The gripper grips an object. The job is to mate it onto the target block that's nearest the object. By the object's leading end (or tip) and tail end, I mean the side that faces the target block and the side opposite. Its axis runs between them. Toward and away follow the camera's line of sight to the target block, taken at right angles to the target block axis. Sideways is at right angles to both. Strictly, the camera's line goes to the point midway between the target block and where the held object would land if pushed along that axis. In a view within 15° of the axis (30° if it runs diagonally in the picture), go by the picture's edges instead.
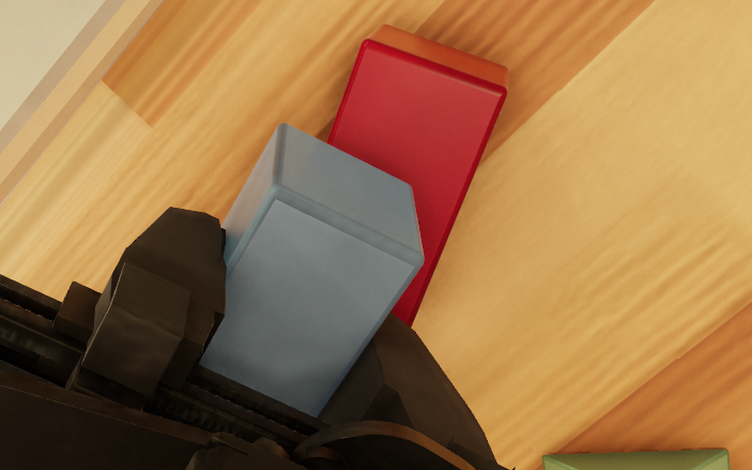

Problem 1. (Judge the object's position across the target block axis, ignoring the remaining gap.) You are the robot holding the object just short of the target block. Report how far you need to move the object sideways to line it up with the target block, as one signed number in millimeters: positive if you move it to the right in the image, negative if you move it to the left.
+11.6 mm
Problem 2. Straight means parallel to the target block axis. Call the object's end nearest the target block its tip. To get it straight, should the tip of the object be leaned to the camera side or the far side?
Lean it 6° to the far side.
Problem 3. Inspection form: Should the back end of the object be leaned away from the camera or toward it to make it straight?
The back end should be leaned 6° toward the camera.
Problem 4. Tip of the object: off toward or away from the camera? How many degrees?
Toward, 6°
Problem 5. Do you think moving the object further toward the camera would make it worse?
No
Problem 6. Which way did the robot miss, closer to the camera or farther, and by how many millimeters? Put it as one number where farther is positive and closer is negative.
+18.6 mm
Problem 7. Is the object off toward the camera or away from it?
away
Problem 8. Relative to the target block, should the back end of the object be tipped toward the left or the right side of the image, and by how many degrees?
Toward the left side, 14 degrees
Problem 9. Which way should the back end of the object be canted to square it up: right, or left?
It should be canted left.
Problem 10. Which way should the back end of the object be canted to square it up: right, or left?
It should be canted left.
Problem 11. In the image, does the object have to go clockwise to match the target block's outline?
No.
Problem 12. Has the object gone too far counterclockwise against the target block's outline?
No
